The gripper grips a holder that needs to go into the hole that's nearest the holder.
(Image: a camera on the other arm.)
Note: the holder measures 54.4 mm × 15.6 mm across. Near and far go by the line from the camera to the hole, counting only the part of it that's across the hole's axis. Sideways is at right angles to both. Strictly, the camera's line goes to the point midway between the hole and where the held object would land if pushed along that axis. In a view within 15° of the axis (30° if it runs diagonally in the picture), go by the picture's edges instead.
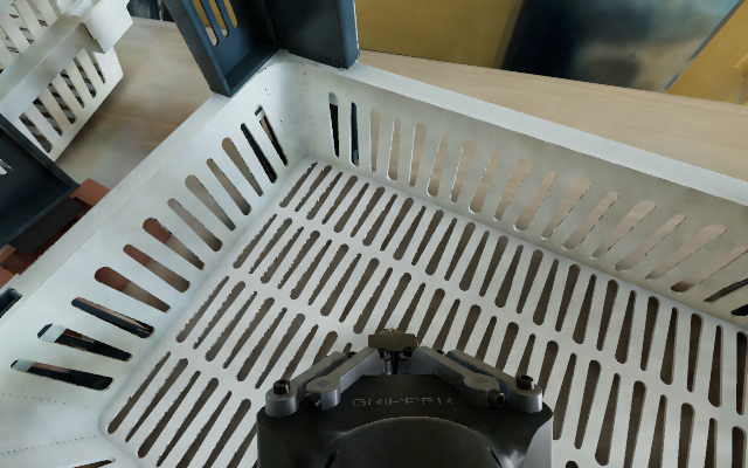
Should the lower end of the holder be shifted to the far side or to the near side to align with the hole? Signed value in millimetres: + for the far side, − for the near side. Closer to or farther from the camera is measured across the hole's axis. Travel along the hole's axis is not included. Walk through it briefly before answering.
Leading end at (52, 228), hole at (47, 234)
Gap along the axis ≈ 4.1 mm
Pushed straight in, it lands at (58, 231)
Its miss has a component of 5.2 px to the near side
Scale that way ≈ 1.25 px/mm
Offset = 5.2 / 1.25 = 4.2 mm
Answer: 4.2
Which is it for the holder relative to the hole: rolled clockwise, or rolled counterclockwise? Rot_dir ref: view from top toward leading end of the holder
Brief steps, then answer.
Across its leading end, its midline runs from (23, 251) to (80, 205)
Matched to the hole, that would run from (24, 252) to (79, 205)
So it's rolled about 2° clockwise
Answer: clockwise
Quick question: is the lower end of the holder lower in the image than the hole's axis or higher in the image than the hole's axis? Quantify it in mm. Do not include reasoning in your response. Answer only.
4.5 mm higher
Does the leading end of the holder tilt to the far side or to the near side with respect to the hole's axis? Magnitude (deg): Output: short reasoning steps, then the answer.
If it were straight, the holder would be seen about 51° from end-on
It's seen about 47° from end-on
Its top leans 51 - 47 = 4° to the near side, so its leading end points to the far side
Answer: 4° to the far side
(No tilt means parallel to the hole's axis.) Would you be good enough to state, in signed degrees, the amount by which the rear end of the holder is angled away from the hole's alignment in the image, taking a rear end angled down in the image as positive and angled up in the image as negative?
-2°
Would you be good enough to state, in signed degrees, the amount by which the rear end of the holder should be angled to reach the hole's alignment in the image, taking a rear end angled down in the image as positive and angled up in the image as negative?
+2°
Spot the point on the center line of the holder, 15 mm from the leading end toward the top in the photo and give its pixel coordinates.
(34, 215)
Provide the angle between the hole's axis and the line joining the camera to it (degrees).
51
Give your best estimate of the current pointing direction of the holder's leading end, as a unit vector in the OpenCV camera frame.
[-0.07, 0.48, 0.87]
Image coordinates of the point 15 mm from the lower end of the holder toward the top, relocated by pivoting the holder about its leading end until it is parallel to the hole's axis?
(31, 215)
